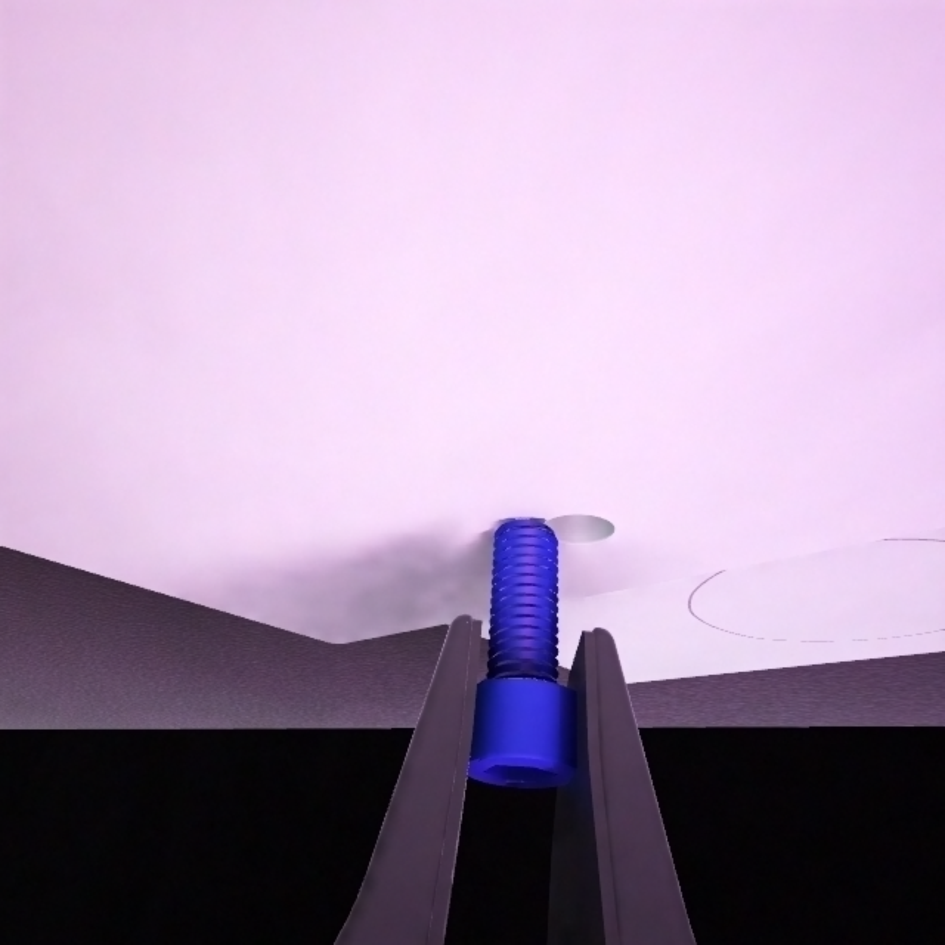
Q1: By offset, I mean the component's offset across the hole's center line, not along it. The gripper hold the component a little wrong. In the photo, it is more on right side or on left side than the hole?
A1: Left side
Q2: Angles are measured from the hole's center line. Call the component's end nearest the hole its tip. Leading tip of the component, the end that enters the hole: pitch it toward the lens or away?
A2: Toward the lens
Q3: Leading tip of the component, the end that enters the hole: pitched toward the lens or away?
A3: Away
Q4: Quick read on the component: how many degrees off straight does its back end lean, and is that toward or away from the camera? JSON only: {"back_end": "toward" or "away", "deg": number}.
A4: {"back_end": "toward", "deg": 8}
